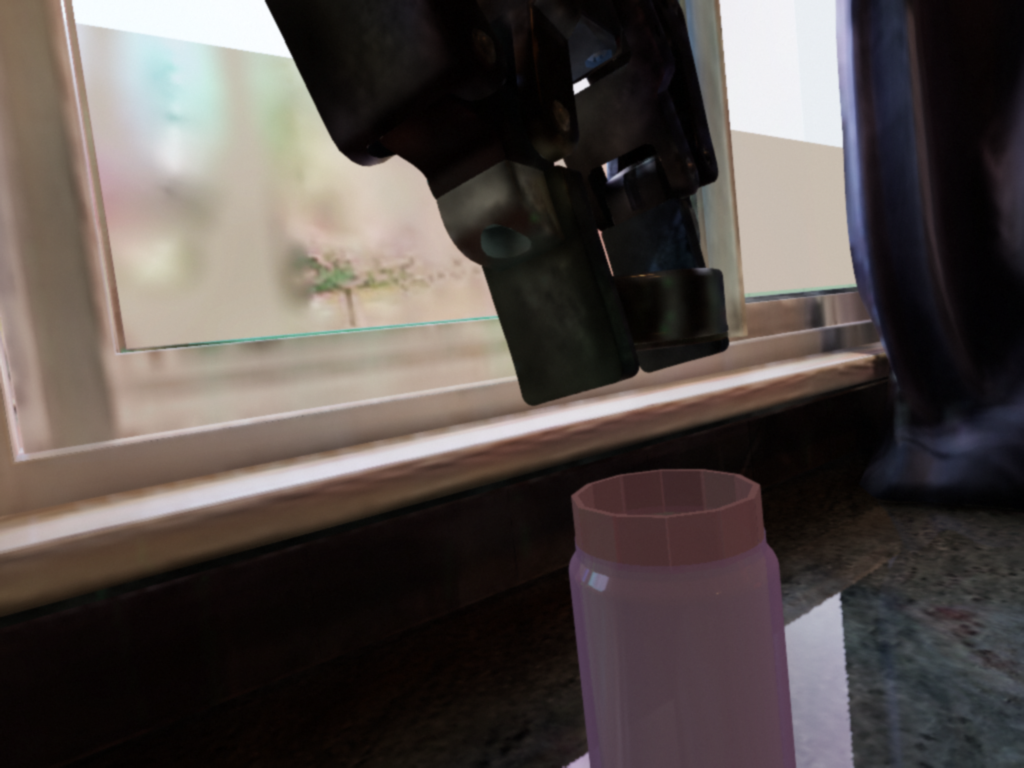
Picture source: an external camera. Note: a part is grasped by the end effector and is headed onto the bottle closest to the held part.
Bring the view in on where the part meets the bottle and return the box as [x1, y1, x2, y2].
[410, 210, 860, 660]
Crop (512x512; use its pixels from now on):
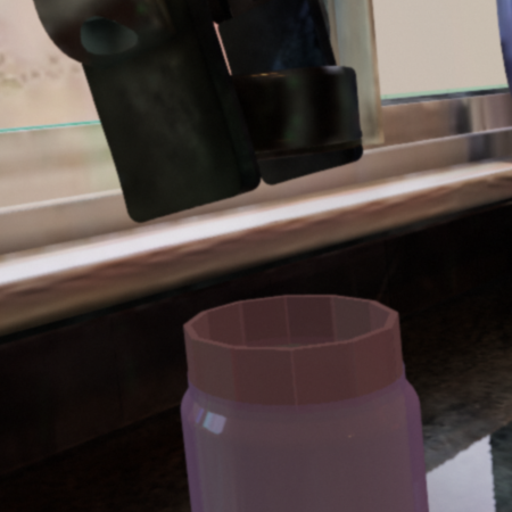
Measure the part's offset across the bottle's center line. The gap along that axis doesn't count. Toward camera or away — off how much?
3.0 mm away from the camera.
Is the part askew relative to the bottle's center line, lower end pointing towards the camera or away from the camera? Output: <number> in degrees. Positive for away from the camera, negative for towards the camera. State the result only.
0
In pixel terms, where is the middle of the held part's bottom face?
(237, 157)
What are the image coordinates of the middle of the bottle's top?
(287, 318)
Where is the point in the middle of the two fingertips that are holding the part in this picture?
(266, 199)
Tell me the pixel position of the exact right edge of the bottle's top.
(396, 311)
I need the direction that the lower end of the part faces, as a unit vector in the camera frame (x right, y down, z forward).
[0.11, 0.99, 0.08]
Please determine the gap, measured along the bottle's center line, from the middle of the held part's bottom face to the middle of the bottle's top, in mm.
30.6
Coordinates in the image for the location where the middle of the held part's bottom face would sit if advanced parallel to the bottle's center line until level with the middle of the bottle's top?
(253, 316)
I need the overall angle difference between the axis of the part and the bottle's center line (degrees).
0
